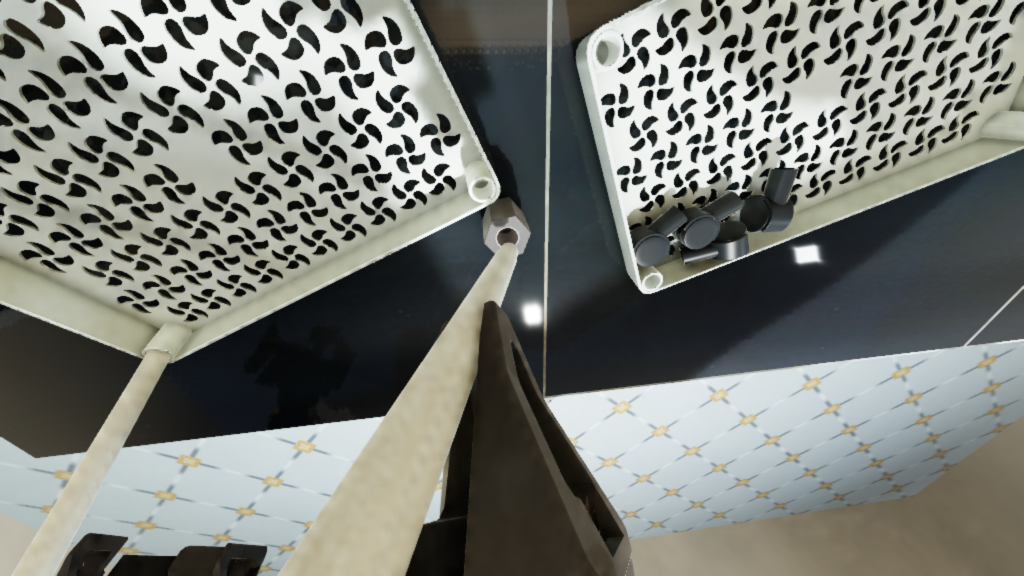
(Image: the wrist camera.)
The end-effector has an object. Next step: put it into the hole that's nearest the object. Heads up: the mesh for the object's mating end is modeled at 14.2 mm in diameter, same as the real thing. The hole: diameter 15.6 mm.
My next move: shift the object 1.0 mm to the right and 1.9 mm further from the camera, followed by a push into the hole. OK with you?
No. That move goes the wrong way. Swing the object's rear end 10° to the right and 14° further from the camera, pivoting on its leading end. Shift the object 1.0 mm to the right and 1.9 mm nearer to the camera. Then guide it straight in.
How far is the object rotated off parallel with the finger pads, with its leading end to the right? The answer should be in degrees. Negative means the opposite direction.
0
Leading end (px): [509, 251]
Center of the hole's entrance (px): [507, 238]
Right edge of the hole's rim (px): [518, 235]
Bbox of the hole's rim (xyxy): [496, 227, 518, 247]
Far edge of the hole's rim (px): [509, 247]
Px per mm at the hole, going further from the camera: 1.3
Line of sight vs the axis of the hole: 24°
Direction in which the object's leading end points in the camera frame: [0.11, -0.35, 0.93]
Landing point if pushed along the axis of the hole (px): [506, 240]
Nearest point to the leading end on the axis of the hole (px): [510, 248]
